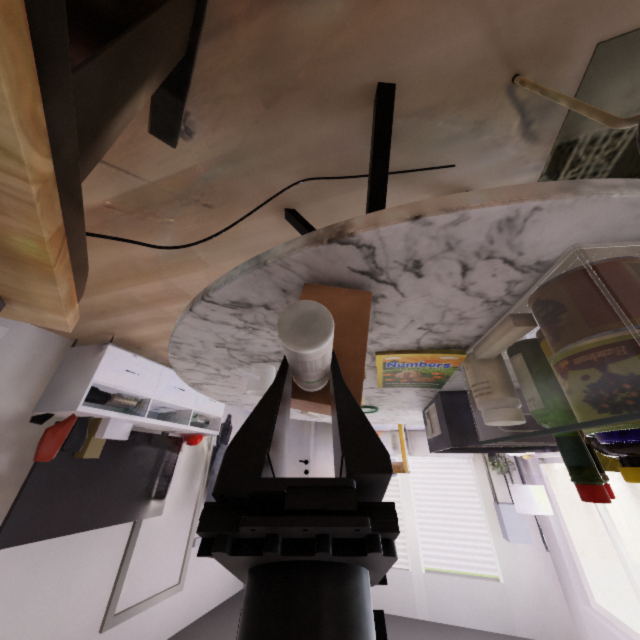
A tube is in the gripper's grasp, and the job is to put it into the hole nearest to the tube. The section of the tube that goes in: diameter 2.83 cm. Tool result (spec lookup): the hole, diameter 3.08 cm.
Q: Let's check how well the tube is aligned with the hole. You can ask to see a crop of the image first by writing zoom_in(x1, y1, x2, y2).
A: zoom_in(250, 280, 390, 420)
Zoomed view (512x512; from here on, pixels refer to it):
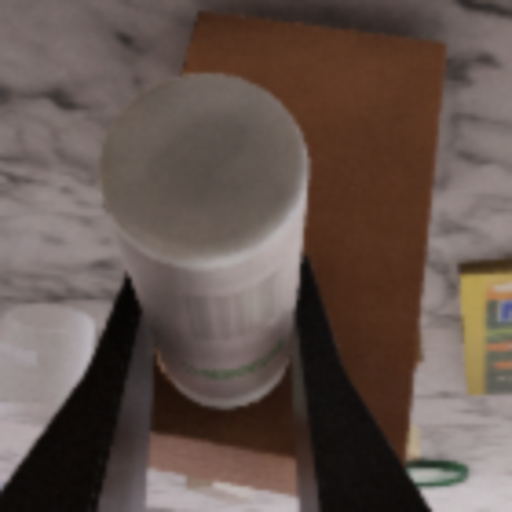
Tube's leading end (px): (226, 341)
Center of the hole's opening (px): (225, 337)
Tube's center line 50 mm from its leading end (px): (214, 249)
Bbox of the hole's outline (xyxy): [155, 272, 295, 408]
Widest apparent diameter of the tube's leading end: 133 px
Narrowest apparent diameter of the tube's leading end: 128 px
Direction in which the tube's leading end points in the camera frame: [0.01, 0.49, 0.87]
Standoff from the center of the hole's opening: 6.2 mm
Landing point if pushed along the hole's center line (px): (227, 350)
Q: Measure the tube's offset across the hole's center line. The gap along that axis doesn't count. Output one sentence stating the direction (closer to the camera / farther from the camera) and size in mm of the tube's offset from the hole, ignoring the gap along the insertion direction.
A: The tube is 2.8 mm closer to the camera.
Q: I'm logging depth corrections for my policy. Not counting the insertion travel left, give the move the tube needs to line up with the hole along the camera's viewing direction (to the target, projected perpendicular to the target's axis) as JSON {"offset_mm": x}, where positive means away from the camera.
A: {"offset_mm": 2.8}
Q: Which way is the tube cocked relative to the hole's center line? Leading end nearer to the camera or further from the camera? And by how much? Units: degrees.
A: Further, 2 degrees
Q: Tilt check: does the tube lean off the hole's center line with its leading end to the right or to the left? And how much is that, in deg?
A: Left, 1 degree
